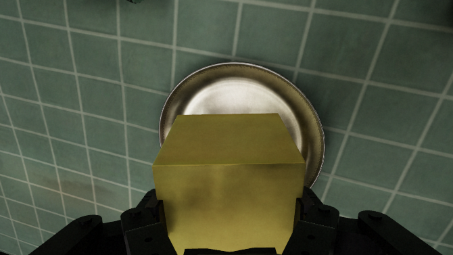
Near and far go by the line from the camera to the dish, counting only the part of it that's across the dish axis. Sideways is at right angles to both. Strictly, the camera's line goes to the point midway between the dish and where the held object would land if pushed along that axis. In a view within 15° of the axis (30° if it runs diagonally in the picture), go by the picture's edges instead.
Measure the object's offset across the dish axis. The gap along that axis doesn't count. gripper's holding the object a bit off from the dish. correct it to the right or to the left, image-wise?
to the right

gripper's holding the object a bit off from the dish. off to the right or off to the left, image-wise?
to the left

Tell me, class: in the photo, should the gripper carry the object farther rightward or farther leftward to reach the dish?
It should carry it farther rightward.

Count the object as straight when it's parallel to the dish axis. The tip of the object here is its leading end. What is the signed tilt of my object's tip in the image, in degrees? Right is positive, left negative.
-13.3°

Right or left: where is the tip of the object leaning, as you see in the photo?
left

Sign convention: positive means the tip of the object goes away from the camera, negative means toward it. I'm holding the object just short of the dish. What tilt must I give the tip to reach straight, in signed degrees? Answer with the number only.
-6.0

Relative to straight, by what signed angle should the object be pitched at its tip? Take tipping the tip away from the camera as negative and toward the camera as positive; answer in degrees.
+6.0°
